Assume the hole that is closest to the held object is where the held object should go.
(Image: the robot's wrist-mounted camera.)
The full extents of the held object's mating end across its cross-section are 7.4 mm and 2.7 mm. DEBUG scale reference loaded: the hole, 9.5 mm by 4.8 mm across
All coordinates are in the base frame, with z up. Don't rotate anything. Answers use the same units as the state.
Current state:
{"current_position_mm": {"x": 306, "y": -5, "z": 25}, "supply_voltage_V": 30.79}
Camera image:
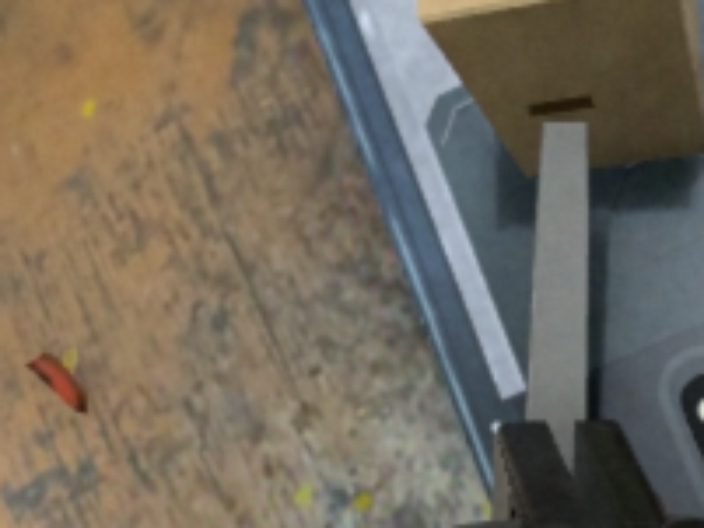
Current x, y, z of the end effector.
{"x": 306, "y": -5, "z": 25}
